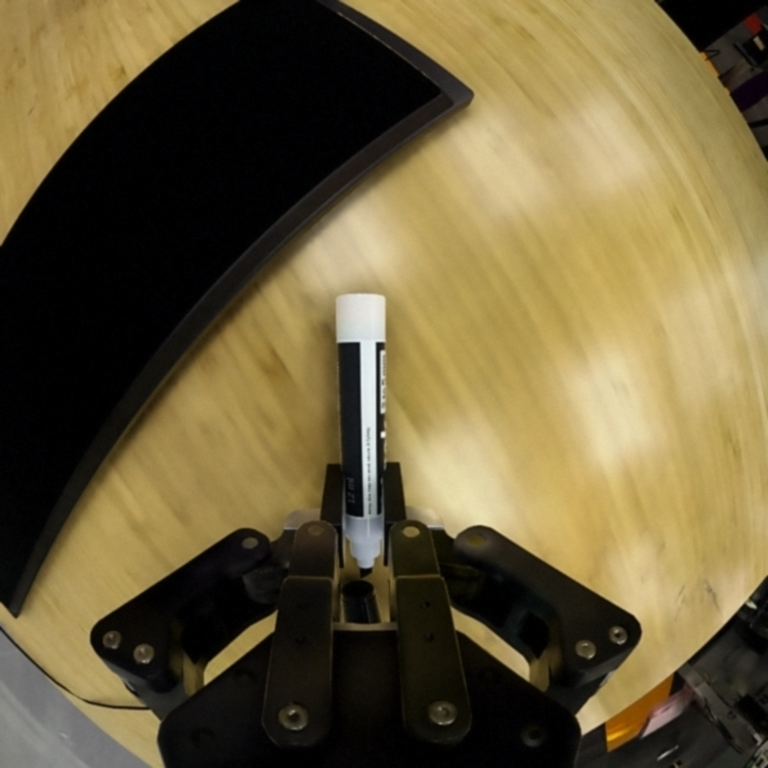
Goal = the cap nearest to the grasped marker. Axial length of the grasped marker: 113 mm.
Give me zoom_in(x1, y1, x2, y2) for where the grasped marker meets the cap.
zoom_in(330, 500, 450, 620)
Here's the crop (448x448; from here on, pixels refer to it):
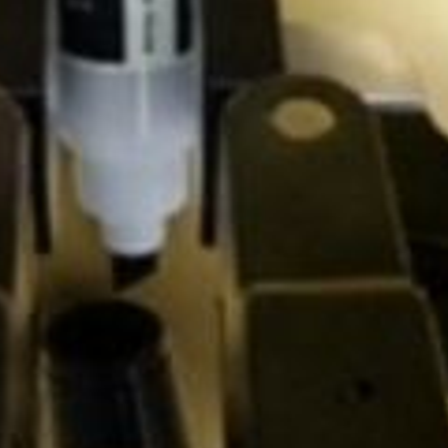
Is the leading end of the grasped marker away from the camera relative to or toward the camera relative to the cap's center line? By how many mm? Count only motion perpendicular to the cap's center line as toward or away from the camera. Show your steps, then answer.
Leading end at (127, 288), cap at (101, 332)
Gap along the axis ≈ 10.1 mm
Pushed straight in, it lands at (137, 355)
Its miss has a component of 27.7 px toward the camera
Scale that way ≈ 4.9 px/mm
Offset = 27.7 / 4.9 = 5.7 mm
Answer: toward, 5.7 mm
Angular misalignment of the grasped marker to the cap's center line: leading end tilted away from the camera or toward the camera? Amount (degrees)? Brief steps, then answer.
Leading end at (127, 288)
30 mm back along its center line: (119, 56)
If it were straight, that would be at (95, 59)
The difference has a component of 0.3 px away from the camera
At about 4.04 px/mm, that's 0.3 / 4.04 = 0.1 mm
Its back end leans asin(0.1 / 30) = 0° that way
Answer: 0 deg
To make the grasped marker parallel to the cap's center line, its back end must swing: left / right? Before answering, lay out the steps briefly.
Leading end at (127, 288)
30 mm back along its center line: (119, 56)
If it were straight, that would be at (95, 59)
The difference has a component of 24.3 px right
At about 9.52 px/mm, that's 24.3 / 9.52 = 2.6 mm
Its back end leans asin(2.6 / 30) = 5° that way, so its leading end points left
Answer: left
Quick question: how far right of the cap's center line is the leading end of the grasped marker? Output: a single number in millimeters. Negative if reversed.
3.7
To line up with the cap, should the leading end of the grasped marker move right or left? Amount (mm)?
left, 3.7 mm
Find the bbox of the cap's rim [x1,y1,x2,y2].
[48, 301, 155, 364]
